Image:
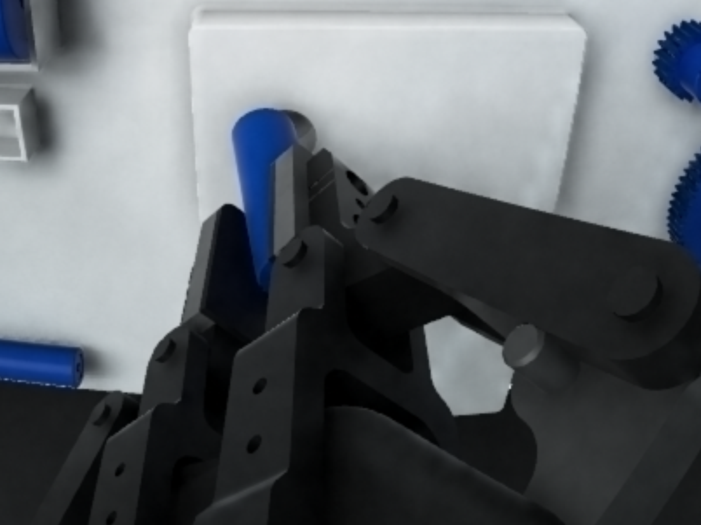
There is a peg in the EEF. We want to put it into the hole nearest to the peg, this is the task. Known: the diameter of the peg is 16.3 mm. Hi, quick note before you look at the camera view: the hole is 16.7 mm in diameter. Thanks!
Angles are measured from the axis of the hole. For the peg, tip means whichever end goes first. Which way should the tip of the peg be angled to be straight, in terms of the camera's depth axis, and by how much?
Away from the camera, 8.9°
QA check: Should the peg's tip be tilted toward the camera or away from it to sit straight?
The tip should be tilted 8.9° away from the camera.
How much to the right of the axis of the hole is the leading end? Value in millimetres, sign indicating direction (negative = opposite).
-5.8
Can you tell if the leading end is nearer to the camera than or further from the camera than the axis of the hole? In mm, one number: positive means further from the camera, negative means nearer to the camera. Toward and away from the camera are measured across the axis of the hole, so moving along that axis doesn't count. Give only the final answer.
-4.4
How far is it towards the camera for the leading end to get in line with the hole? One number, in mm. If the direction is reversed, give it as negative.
-4.4
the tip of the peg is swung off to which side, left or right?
left
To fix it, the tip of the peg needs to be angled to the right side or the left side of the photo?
It needs to be angled to the right side.
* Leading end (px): (262, 133)
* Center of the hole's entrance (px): (284, 138)
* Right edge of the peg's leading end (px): (294, 131)
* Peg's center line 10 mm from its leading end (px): (268, 157)
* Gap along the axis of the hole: 5.6 mm
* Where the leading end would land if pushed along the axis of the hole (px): (263, 123)
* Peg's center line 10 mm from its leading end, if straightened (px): (261, 152)
